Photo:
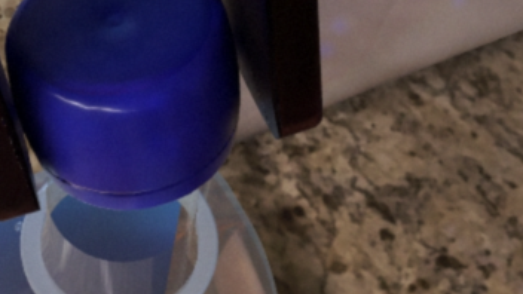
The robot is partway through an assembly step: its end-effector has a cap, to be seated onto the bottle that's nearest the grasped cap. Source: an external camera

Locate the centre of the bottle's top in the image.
(123, 191)

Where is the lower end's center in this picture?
(136, 128)

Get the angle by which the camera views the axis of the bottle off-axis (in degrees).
26°

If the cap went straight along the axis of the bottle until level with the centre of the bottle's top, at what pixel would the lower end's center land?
(135, 150)

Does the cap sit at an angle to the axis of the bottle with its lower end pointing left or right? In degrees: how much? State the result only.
Right, 10°

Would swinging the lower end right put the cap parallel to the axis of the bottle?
No

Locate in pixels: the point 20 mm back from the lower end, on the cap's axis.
(116, 32)

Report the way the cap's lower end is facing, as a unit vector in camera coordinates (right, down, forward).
[0.08, 0.58, 0.81]

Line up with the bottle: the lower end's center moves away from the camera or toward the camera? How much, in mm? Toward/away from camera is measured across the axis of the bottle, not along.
Toward, 7.2 mm

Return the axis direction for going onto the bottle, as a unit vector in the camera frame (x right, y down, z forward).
[-0.10, 0.46, 0.88]

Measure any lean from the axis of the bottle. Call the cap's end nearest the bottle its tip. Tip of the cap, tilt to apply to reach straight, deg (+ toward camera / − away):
-8°

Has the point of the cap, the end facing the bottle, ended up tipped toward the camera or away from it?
Toward the camera
